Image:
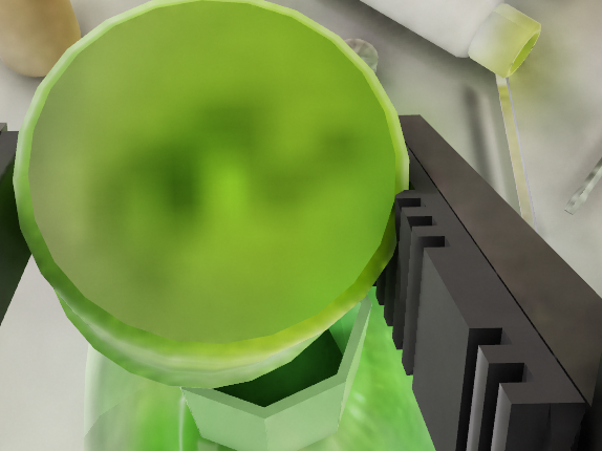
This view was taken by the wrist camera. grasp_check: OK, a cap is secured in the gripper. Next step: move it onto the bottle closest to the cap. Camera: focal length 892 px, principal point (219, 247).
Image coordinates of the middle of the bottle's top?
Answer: (260, 307)
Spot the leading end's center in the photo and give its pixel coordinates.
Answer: (200, 233)
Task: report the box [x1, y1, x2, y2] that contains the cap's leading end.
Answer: [46, 90, 353, 389]
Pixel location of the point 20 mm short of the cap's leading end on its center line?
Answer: (195, 187)
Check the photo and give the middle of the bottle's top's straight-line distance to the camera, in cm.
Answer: 12.4 cm
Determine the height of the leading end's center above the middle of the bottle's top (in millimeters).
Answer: 19.8 mm
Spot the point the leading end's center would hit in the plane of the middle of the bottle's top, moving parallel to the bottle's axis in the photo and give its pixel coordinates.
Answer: (212, 294)
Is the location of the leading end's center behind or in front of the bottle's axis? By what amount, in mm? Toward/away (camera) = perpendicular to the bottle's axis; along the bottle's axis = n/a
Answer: behind, 3.1 mm
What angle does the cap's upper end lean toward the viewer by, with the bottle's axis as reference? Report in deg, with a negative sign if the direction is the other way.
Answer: 12.6
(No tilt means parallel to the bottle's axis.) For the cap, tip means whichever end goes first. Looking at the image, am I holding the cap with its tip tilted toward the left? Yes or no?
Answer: Yes
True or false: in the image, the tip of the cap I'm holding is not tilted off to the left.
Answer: False
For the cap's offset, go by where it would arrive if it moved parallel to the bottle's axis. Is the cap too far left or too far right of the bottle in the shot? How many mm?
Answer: Left, 6.3 mm
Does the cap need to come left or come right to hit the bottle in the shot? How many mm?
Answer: Right, 6.3 mm
